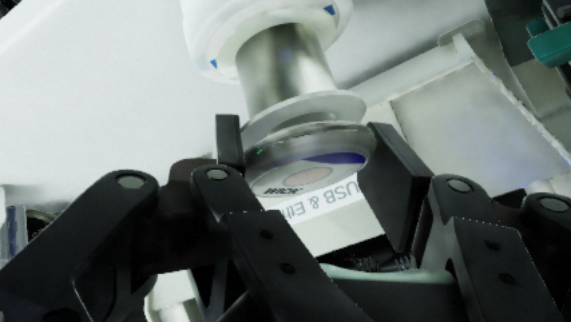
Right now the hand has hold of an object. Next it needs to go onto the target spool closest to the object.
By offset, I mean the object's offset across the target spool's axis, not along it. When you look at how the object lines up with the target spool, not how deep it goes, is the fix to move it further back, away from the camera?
Yes
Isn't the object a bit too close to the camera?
Yes
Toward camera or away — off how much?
6 mm toward the camera.
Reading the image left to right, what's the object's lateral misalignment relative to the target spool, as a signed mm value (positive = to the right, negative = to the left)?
-2 mm
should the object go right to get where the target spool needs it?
yes
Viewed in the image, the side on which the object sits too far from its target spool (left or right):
Left
